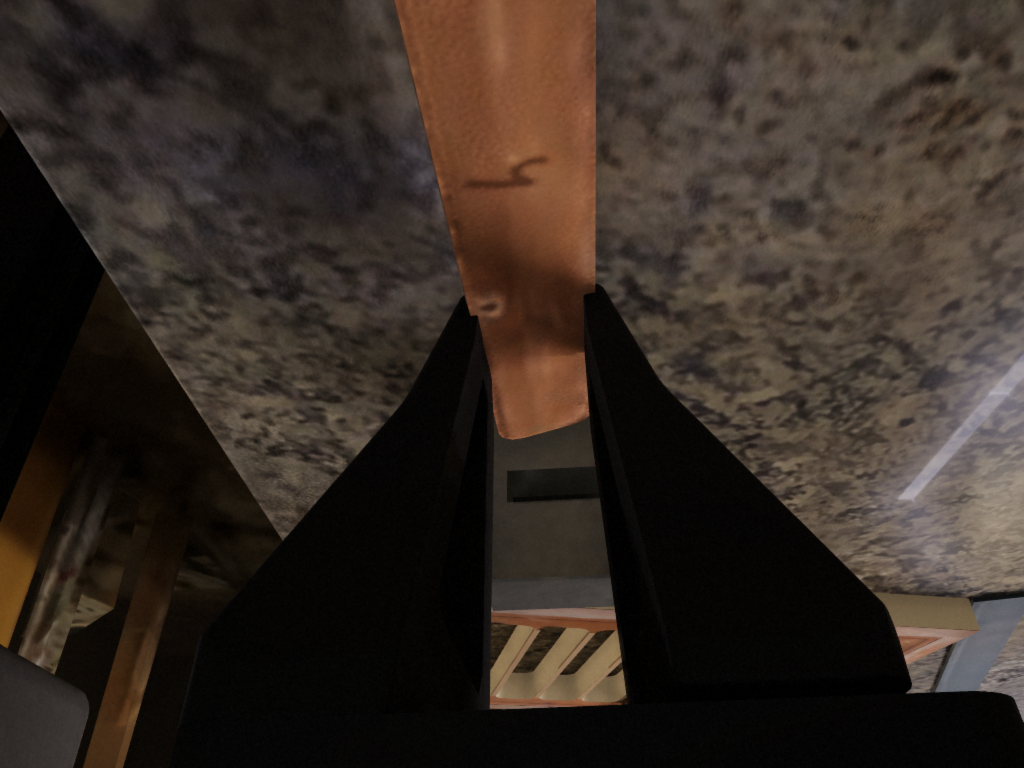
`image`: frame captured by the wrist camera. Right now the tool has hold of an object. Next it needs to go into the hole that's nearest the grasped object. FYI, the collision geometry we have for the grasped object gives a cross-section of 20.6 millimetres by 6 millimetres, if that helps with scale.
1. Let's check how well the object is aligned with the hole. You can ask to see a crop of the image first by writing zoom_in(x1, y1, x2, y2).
zoom_in(330, 90, 860, 620)
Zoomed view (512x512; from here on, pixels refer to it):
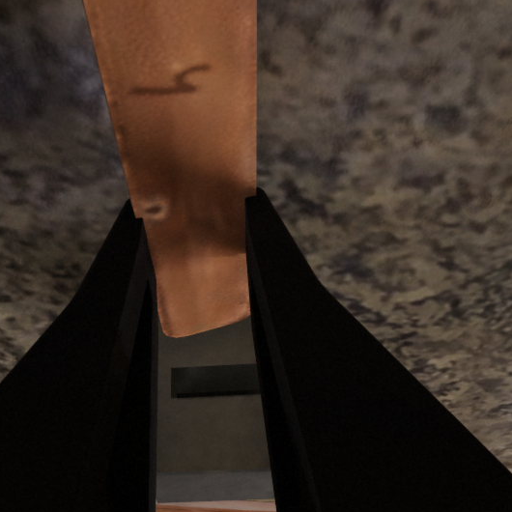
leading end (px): (207, 317)
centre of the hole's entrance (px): (216, 380)
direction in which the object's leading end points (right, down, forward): [0.09, 0.50, 0.86]
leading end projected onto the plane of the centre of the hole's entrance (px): (215, 382)
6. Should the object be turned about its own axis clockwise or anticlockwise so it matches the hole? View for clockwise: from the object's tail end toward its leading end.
clockwise
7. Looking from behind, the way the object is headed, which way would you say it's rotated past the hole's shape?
Counterclockwise.
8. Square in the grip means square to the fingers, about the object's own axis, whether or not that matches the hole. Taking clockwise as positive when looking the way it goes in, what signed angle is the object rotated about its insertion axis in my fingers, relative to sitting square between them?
-13°
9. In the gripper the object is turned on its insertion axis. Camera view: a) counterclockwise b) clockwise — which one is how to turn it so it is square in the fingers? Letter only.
b
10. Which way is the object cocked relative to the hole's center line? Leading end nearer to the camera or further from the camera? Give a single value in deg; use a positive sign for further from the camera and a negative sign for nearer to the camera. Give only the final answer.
+5
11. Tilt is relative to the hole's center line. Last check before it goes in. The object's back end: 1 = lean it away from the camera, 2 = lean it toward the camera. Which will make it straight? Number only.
1
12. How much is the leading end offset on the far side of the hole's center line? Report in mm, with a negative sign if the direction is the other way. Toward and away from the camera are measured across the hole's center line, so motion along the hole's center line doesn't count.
0
